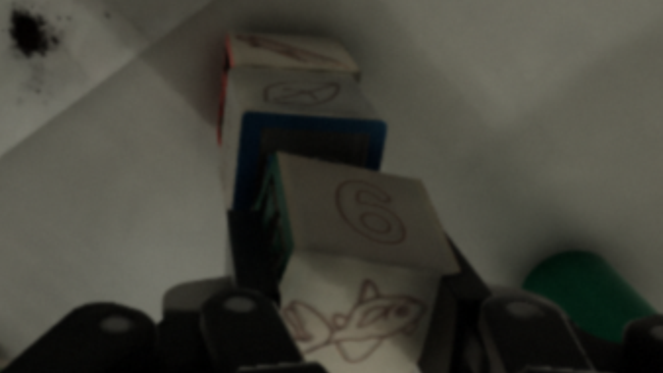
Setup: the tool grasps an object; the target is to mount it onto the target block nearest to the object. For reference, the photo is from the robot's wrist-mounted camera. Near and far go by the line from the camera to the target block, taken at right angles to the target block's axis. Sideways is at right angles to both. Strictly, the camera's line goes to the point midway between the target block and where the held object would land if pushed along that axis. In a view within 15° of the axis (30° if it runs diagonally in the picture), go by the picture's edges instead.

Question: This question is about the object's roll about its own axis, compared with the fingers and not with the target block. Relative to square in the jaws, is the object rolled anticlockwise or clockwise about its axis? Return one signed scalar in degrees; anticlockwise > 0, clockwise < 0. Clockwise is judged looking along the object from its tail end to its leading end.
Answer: -12.0
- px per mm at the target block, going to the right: 4.9
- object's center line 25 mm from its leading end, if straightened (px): (350, 289)
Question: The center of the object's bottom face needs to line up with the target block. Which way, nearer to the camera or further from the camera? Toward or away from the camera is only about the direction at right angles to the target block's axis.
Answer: nearer
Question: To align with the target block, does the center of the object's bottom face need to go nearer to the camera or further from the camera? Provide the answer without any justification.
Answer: nearer
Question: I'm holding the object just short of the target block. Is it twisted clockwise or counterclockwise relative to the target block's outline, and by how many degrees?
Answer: Clockwise, 8.4 degrees.
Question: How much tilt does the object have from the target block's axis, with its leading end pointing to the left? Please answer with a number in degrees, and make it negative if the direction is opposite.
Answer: -4.0
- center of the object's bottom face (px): (324, 221)
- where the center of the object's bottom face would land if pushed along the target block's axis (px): (321, 212)
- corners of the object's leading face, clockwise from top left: (275, 149), (420, 177), (368, 286), (235, 262)
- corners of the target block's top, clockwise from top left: (242, 111), (390, 121), (366, 247), (227, 238)
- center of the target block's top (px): (306, 181)
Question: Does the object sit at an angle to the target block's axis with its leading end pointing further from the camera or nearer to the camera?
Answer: nearer
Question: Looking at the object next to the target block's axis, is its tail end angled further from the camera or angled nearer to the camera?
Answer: further
